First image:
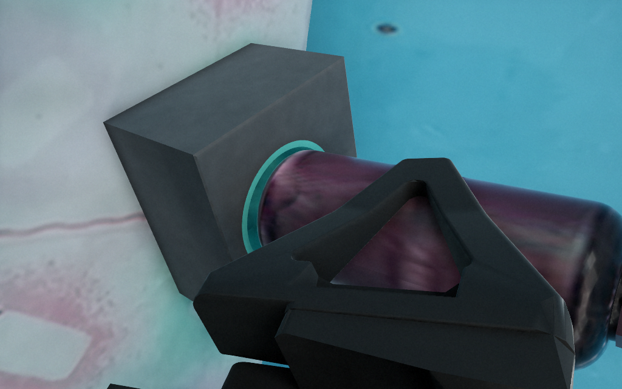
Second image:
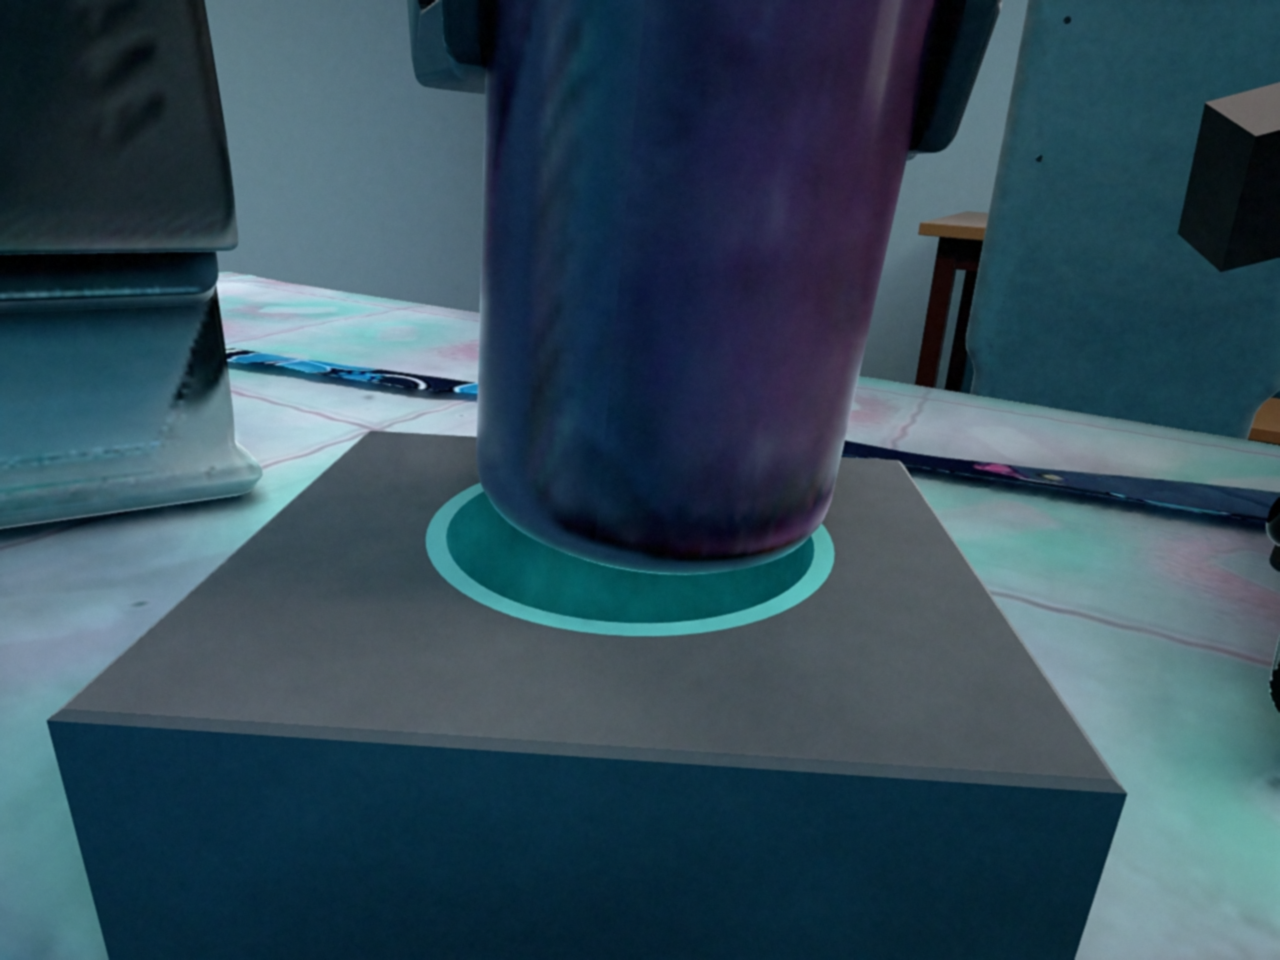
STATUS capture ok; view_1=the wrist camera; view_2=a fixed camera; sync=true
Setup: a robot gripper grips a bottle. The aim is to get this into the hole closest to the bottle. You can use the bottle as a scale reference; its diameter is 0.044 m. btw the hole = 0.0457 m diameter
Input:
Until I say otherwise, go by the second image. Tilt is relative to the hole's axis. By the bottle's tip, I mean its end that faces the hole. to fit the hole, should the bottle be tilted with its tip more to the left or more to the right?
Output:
right
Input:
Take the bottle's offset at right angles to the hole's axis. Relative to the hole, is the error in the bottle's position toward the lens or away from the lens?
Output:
Away from the lens
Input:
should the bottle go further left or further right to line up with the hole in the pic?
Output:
further left
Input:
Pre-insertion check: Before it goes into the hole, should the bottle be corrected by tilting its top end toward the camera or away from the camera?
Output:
Its top end should be tilted 3° away from the camera.
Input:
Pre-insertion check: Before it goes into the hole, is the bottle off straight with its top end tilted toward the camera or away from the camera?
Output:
Its top end is tilted 3° toward the camera.
